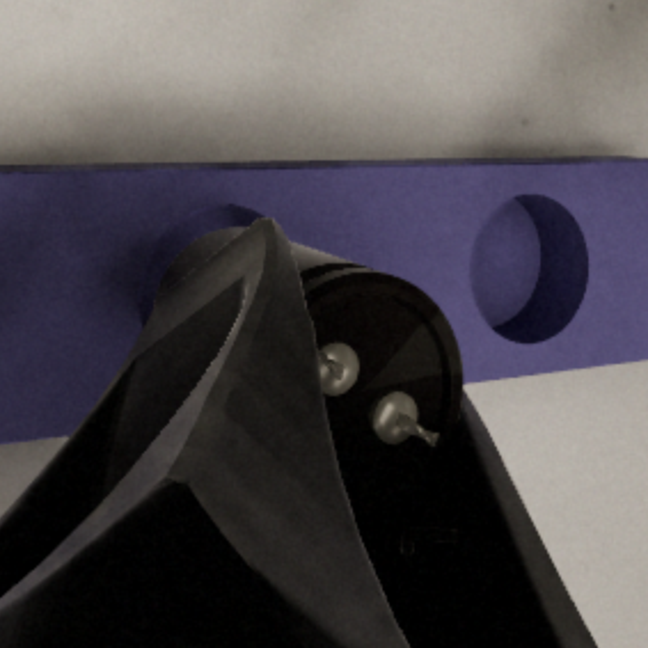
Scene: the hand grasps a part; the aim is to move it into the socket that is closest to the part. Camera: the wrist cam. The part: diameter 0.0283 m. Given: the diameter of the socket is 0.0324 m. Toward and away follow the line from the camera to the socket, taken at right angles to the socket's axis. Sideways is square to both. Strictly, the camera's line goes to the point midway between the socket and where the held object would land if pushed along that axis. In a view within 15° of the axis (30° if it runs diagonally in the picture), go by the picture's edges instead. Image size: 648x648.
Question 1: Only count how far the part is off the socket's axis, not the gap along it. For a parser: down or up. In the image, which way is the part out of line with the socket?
down

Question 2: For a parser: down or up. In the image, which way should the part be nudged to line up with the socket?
up

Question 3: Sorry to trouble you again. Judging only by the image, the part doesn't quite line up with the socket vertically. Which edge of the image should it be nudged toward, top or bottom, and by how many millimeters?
Top, 2 mm

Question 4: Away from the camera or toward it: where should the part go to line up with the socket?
Away from it

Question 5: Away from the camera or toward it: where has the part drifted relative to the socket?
Toward it
